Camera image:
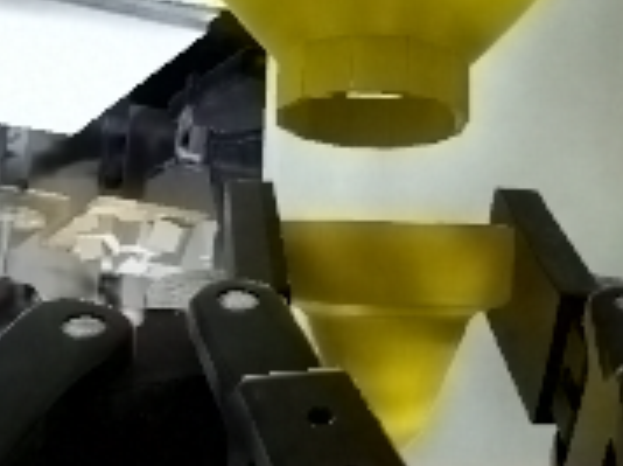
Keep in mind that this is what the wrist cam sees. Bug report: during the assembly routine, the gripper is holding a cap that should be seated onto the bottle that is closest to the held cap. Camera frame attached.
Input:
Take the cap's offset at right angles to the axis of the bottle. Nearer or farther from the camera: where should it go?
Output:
farther
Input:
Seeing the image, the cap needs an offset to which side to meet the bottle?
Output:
The left
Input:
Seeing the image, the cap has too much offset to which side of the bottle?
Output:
The right
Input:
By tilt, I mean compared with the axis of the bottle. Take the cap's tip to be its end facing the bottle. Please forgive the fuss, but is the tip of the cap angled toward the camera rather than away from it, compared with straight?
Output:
Yes
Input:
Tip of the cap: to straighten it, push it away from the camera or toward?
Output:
Away
